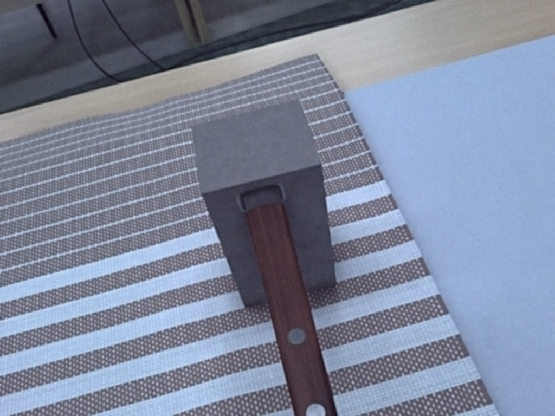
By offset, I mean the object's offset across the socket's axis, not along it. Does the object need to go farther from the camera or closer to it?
Closer to the camera, by 5.1 mm.
